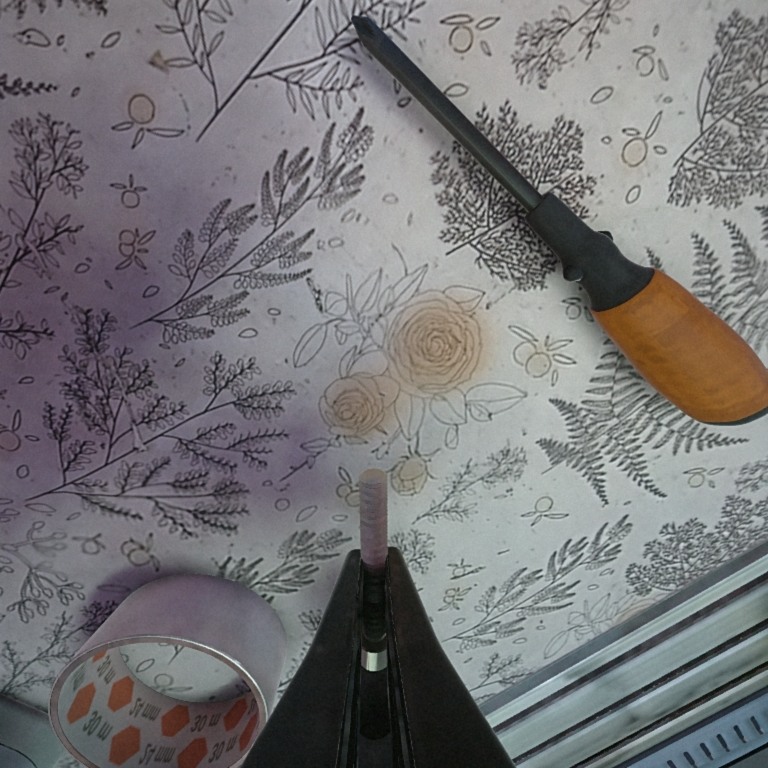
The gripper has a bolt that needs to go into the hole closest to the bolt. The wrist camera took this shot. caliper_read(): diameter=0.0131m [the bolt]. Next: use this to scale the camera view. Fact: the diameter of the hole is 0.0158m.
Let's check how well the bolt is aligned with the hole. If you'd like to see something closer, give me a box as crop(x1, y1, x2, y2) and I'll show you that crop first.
crop(230, 448, 550, 768)
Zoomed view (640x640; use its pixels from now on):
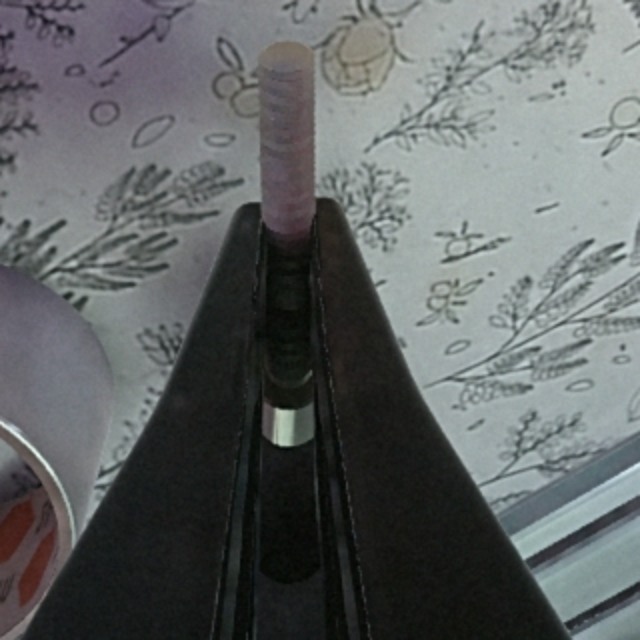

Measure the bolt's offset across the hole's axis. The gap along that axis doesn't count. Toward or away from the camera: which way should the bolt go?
Toward the camera

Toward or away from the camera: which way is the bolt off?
Away from the camera

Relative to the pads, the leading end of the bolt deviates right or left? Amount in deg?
0°

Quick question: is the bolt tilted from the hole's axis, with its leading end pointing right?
No

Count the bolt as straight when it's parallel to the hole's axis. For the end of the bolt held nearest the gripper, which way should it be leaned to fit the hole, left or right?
left

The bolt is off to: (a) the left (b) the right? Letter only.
b

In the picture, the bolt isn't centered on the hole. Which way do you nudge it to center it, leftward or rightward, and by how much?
Leftward, 0.9 mm
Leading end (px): (290, 399)
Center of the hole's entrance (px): (290, 510)
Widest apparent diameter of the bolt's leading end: 93 px
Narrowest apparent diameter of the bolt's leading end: 79 px
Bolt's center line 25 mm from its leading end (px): (289, 273)
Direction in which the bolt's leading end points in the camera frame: [0.00, 0.98, 0.20]
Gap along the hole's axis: 14.5 mm
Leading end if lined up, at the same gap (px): (287, 441)
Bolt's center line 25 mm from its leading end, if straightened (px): (284, 274)
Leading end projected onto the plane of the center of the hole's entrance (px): (293, 466)
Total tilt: 2°
